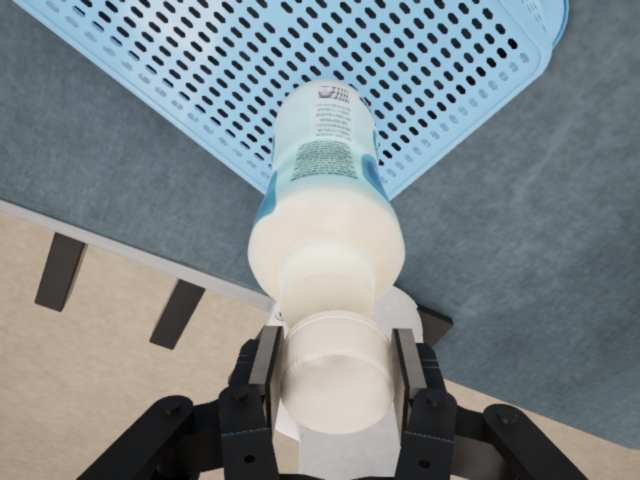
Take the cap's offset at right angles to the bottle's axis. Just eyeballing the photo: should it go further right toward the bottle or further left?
It should go further left.
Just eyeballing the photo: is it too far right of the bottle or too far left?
It's too far right.
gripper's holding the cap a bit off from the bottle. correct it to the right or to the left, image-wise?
to the left
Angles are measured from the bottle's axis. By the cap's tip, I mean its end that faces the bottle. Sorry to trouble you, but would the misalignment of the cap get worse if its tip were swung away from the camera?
Yes
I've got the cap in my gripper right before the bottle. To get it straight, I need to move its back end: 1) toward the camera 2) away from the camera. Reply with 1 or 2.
2
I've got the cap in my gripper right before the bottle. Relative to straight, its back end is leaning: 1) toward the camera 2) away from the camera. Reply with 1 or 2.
1
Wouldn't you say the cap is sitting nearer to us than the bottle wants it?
No
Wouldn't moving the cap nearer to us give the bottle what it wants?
Yes
